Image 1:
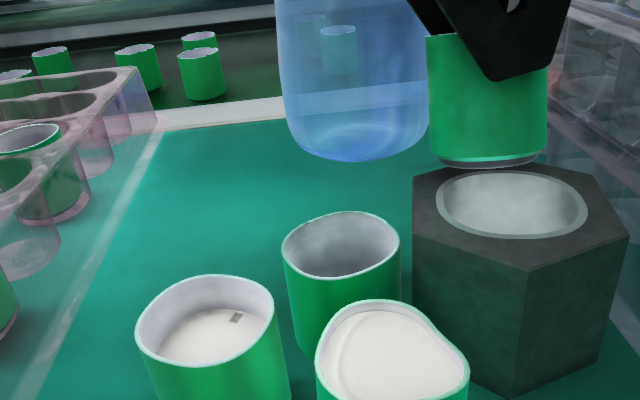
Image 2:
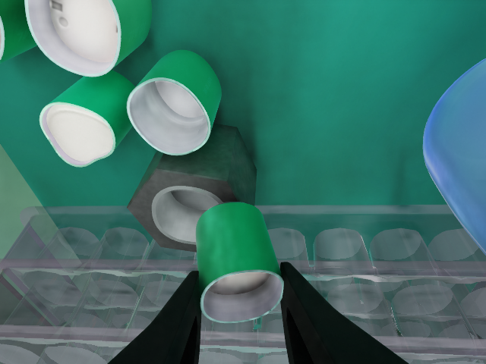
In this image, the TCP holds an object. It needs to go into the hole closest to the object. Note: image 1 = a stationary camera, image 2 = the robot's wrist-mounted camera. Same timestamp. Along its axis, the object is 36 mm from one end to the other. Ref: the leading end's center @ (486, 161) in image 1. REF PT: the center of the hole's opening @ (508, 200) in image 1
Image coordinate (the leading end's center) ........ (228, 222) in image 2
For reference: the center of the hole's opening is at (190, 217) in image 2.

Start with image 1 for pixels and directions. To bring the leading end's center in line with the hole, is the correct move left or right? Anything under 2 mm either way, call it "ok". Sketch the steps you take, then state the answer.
Leading end at (486, 161), hole at (508, 200)
Gap along the axis ≈ 2.9 mm
Pushed straight in, it lands at (485, 170)
Its miss has a component of 25.3 px left
Scale that way ≈ 3.9 px/mm
Offset = 25.3 / 3.9 = 6.5 mm
Answer: Right

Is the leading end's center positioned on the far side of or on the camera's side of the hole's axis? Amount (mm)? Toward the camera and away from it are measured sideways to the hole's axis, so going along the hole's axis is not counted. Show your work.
Image 1: leading end at (486, 161), hole at (508, 200)
Image 2: leading end at (228, 222), hole at (190, 217)
Let g be the gap along the axis, d the offset away from image 1's camera, and s the offset to the right in image 1
s ≈ -6.5 mm
In image 1 it looks 10.6 mm out along the axis: 0.86 g + 0.51 d + 0.01 s = 10.6
In image 2 it looks 16.2 mm across the axis (right is positive): 1.0 d - 0.01 s = 16.2
Solving: g = 2.8 mm, d = 16.1 mm
Answer: 16.1 mm to the far side

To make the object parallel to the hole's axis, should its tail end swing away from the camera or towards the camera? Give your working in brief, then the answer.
If it were straight, the object would be seen about 63° from end-on
It's seen about 76° from end-on
Its tail end leans 76 - 63 = 13° away from the camera, so its leading end points towards the camera
Answer: Towards

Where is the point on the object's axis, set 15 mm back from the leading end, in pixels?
(485, 107)

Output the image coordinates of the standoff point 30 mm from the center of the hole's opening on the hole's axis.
(520, 87)

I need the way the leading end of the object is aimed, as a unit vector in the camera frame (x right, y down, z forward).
[0.11, 0.95, 0.29]

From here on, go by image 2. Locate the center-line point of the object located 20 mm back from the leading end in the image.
(235, 261)

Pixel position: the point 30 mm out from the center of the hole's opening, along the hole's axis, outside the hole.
(172, 278)

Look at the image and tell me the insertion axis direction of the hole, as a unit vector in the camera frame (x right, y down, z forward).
[0.07, -0.63, 0.77]

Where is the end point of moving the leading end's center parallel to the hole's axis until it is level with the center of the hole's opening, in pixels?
(229, 218)

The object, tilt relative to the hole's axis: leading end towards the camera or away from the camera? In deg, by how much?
4° away

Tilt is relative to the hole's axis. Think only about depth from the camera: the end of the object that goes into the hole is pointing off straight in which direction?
Away from the camera

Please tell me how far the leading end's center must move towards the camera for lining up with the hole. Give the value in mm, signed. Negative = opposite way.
-4.9

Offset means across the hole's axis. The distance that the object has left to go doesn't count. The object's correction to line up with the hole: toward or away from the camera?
Away
